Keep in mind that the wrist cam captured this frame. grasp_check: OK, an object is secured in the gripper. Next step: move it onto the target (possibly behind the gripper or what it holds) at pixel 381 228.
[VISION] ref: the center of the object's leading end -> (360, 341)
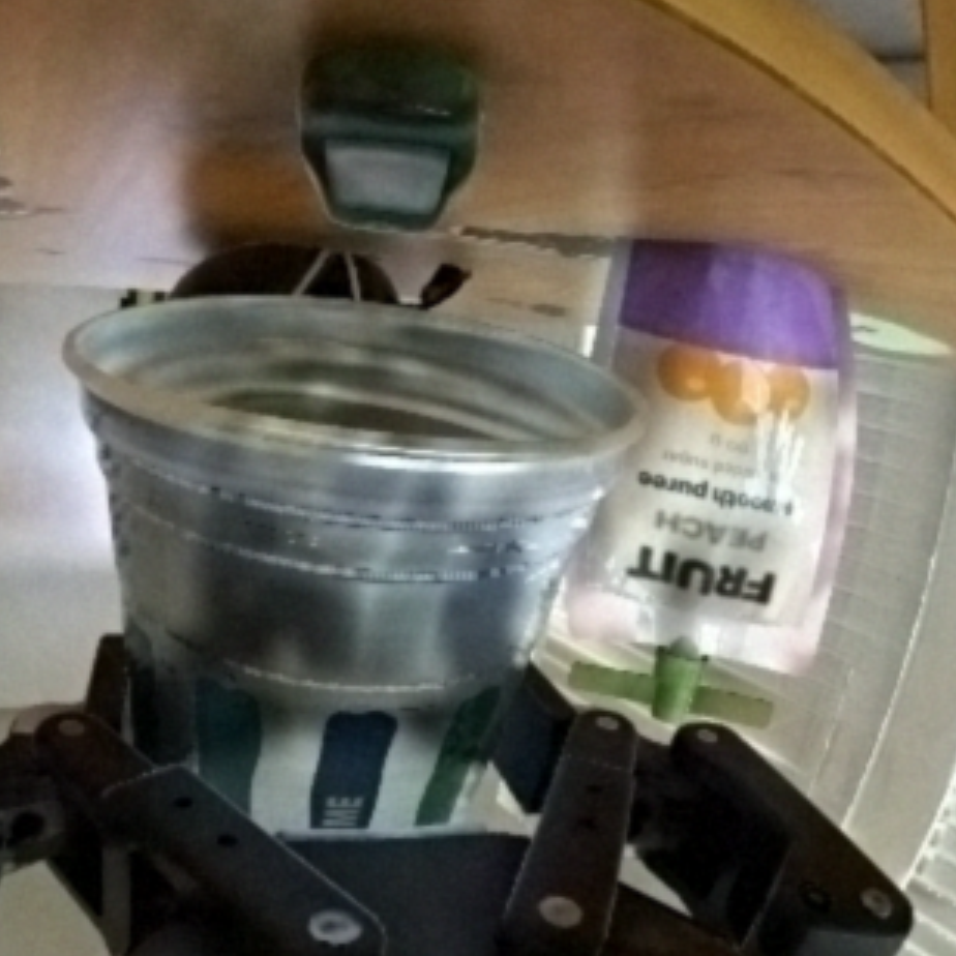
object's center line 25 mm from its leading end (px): (344, 481)
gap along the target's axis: 1.93 cm
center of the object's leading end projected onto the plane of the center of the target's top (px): (369, 226)

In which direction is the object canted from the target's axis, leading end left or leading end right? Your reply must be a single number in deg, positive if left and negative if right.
0

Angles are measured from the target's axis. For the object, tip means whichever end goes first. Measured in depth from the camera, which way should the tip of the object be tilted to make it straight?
Away from the camera

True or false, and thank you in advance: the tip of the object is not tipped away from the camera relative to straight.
True

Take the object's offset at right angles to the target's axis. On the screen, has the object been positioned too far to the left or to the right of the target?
It has been positioned too far to the left.

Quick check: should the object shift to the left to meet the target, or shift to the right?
It should shift to the right.
